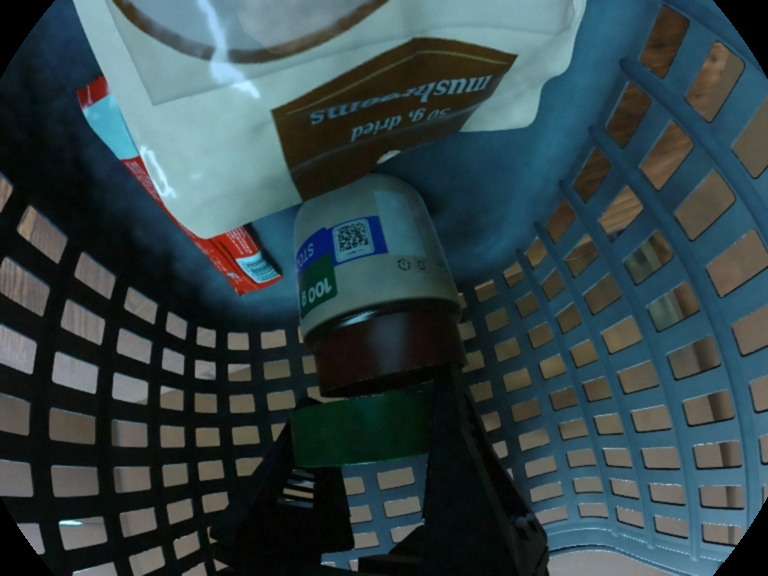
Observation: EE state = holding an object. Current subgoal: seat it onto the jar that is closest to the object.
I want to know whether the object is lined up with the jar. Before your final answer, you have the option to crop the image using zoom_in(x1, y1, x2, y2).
zoom_in(150, 206, 520, 576)
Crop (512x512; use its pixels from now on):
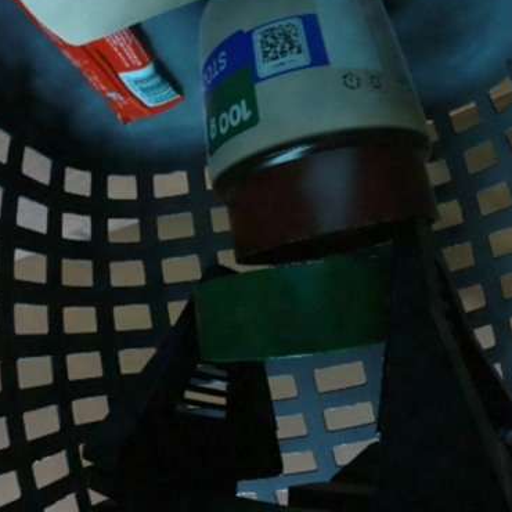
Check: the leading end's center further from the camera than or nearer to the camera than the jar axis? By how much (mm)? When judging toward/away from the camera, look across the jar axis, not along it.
Can't tell exactly from this view: somewhere between 3 mm nearer and 11 mm further. I'd look again from closer, or from another side.
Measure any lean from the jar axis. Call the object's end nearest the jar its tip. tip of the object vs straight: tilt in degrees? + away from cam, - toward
+6°
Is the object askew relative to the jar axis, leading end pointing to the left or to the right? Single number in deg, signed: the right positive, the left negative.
+4
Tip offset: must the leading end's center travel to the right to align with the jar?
yes
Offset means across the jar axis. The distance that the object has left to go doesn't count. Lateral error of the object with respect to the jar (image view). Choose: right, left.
Left
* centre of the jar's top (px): (339, 245)
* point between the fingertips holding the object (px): (309, 249)
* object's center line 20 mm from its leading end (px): (318, 348)
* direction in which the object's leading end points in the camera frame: [-0.14, -0.85, 0.51]
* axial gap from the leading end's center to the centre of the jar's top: 9 mm
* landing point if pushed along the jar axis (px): (303, 255)
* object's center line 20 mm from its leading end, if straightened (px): (323, 347)
